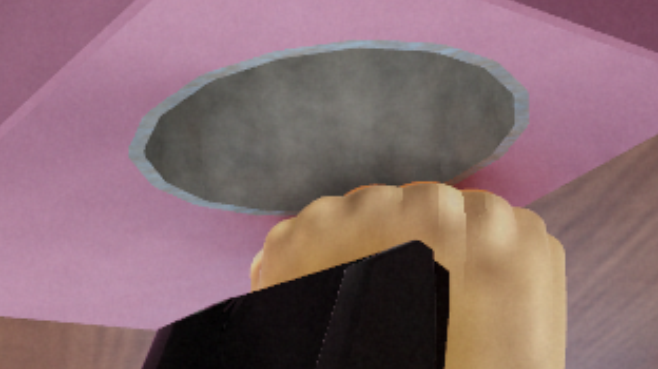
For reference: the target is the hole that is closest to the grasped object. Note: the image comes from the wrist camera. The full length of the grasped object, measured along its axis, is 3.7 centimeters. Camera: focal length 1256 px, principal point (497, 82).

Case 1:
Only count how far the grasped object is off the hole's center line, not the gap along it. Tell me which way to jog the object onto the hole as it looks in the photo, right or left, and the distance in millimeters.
Left, 5.4 millimeters
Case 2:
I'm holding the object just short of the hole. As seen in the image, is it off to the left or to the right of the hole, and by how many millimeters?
To the right, 5.4 mm
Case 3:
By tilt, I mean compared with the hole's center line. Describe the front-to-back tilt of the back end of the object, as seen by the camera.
Leaning toward the camera
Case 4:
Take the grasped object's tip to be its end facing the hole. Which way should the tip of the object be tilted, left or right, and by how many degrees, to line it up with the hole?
Left, 6.4 degrees
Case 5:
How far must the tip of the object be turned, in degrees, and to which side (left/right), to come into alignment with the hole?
6.4 degrees, left
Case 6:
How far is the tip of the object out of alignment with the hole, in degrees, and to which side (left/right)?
6.4 degrees, right
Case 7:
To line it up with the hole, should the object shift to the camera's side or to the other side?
the camera's side
